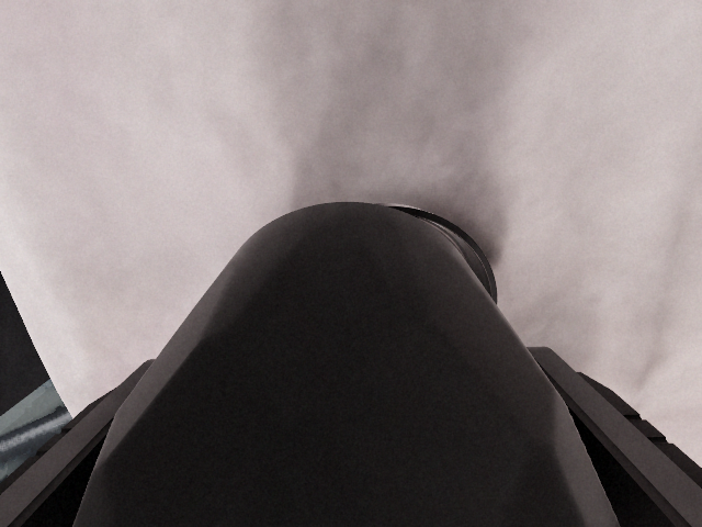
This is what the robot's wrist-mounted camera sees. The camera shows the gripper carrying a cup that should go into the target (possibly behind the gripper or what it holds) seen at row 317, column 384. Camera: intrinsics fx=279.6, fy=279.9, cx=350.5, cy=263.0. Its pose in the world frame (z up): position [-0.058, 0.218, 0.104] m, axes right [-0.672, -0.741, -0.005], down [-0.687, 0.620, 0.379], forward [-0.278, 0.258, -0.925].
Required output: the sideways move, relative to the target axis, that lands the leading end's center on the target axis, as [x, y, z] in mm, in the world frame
[-15.6, -3.5, 0.0]

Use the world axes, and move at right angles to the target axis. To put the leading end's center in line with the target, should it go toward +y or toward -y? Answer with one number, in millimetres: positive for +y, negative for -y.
-4
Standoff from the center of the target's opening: 19 mm

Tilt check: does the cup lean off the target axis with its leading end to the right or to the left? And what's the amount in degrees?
Right, 1°
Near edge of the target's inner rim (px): (377, 213)
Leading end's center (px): (348, 326)

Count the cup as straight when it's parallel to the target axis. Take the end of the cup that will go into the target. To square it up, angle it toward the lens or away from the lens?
Away from the lens

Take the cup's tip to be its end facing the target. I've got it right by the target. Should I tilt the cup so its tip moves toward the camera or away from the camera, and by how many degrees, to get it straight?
Tip away from the camera, 6°
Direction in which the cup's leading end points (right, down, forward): [0.01, -0.47, 0.88]
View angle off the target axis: 34°

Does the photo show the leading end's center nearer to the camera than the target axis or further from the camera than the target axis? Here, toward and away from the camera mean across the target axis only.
Nearer

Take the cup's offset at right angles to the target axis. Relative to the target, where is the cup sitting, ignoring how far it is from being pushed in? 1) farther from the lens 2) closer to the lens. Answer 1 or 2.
2
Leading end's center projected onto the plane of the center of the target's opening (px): (349, 296)

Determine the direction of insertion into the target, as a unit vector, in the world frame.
[0.00, 0.00, -1.00]

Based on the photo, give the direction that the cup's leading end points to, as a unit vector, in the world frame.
[0.07, -0.07, -1.00]
